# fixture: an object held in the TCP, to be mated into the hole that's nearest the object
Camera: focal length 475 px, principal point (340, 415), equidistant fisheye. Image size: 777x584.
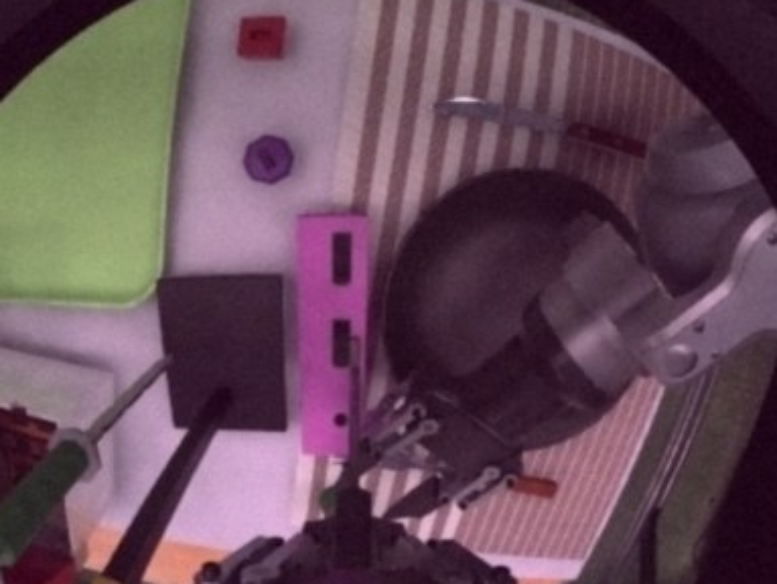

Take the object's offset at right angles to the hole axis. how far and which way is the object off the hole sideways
9 mm right
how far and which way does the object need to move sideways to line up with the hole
9 mm left
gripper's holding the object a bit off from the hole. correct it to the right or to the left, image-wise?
to the left
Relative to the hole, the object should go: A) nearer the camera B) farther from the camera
B
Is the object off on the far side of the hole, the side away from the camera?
No
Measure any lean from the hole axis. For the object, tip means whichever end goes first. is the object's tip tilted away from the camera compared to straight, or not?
no
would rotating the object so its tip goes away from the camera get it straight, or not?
yes
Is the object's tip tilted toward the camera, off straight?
Yes.
